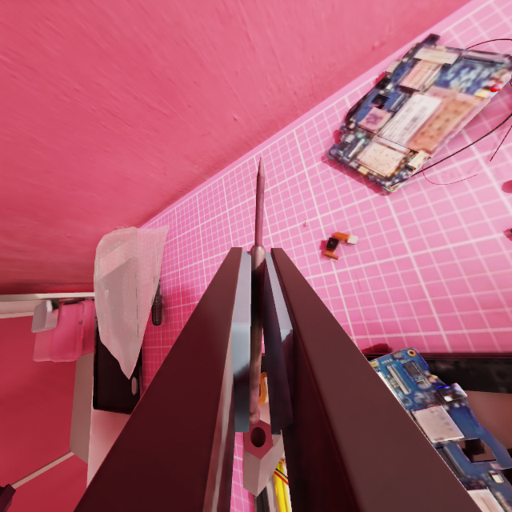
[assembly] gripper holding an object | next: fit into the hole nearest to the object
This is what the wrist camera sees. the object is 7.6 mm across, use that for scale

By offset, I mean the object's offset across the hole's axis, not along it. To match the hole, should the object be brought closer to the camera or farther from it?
Farther

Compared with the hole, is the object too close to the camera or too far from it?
Too close

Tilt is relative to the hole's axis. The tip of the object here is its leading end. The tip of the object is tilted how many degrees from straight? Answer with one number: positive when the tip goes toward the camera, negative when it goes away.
+4°

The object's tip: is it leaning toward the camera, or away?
toward

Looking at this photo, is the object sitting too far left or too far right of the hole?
It's sitting too far left.

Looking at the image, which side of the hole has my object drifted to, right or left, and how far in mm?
Left, 4 mm

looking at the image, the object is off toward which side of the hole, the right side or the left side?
the left side
